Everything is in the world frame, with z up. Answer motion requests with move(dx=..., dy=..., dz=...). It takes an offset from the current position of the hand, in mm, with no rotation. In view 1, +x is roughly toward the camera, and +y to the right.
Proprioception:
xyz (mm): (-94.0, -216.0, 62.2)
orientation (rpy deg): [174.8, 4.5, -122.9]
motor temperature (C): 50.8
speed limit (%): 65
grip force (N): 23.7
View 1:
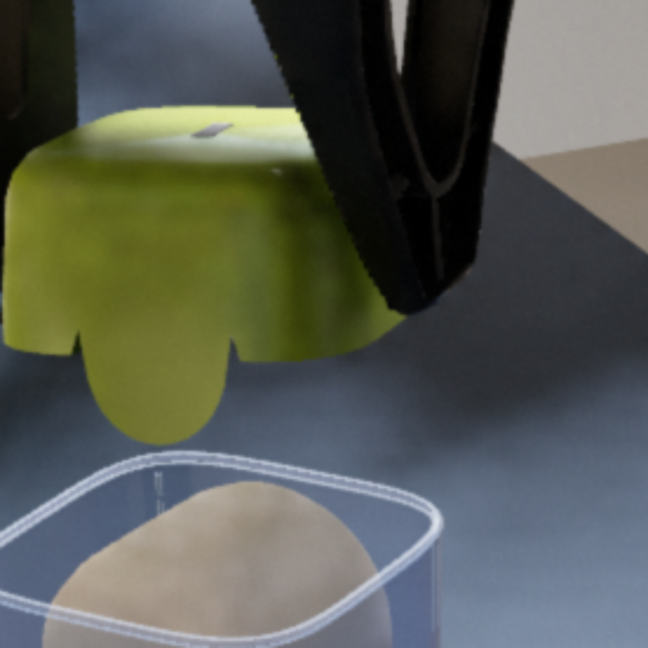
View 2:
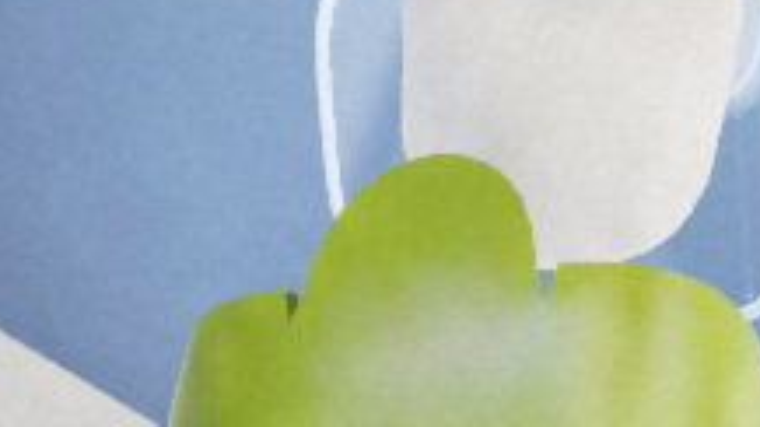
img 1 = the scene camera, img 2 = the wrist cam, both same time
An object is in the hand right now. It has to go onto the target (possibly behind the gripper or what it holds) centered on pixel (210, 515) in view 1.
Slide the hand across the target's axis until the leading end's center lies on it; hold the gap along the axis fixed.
move(dx=1.6, dy=-1.9, dz=0.0)
